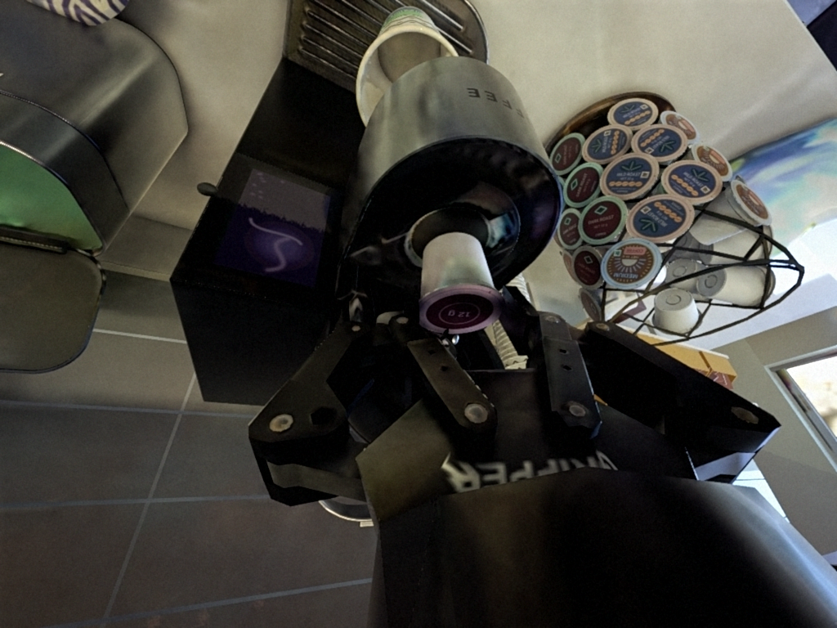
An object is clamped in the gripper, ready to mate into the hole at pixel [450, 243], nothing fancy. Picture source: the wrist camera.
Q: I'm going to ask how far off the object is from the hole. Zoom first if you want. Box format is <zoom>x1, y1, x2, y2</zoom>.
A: <zoom>340, 160, 540, 360</zoom>
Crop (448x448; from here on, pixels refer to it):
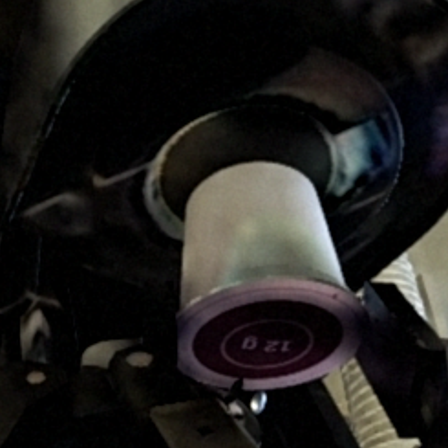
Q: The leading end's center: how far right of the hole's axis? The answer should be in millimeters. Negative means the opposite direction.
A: 0.4
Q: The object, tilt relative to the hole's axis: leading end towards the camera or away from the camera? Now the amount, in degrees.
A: 0 deg
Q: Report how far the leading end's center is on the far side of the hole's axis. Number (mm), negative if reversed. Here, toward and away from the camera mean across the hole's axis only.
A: 5.8
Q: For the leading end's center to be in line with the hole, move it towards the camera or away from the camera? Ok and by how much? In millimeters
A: towards, 5.8 mm
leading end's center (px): [250, 209]
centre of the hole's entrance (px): [246, 187]
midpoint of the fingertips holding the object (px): [262, 315]
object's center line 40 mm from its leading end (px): [265, 328]
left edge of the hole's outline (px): [150, 203]
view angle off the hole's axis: 45 deg
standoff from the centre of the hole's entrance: 2.9 mm
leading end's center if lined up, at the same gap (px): [247, 195]
